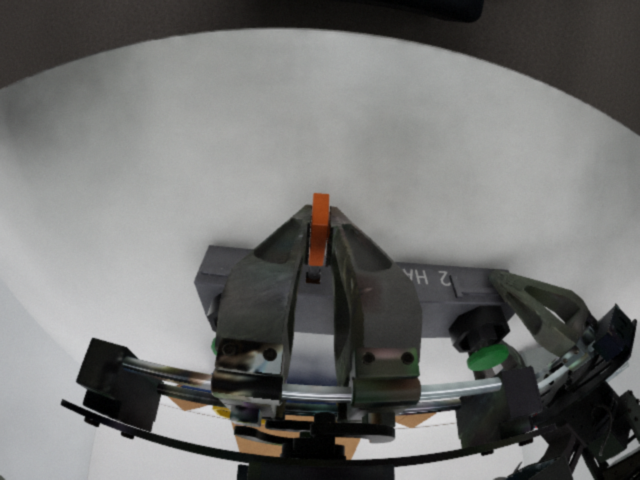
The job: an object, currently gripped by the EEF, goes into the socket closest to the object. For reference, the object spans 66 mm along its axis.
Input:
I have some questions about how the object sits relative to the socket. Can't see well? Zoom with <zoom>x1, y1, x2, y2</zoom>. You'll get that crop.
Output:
<zoom>260, 190, 360, 290</zoom>
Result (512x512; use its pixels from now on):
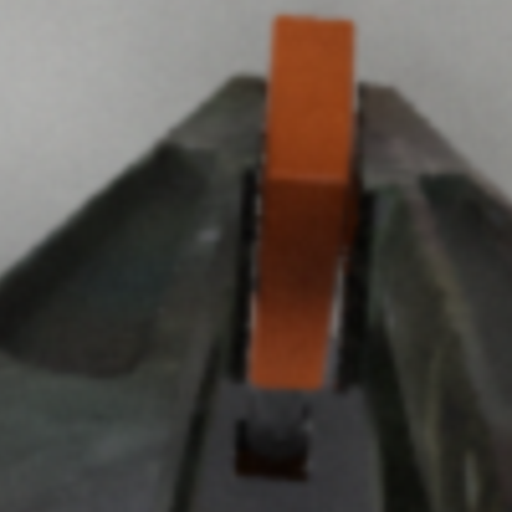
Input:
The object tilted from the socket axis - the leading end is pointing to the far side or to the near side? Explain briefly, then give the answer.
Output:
If it were straight, the object would be seen about 42° from end-on
It's seen about 28° from end-on
Its back end leans 42 - 28 = 14° to the near side, so its leading end points to the far side
=> Far side
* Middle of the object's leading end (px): (277, 433)
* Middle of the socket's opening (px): (272, 450)
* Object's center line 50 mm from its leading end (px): (301, 196)
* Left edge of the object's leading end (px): (245, 429)
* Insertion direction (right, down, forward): [-0.09, 0.74, 0.66]
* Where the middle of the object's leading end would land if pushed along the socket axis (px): (276, 440)
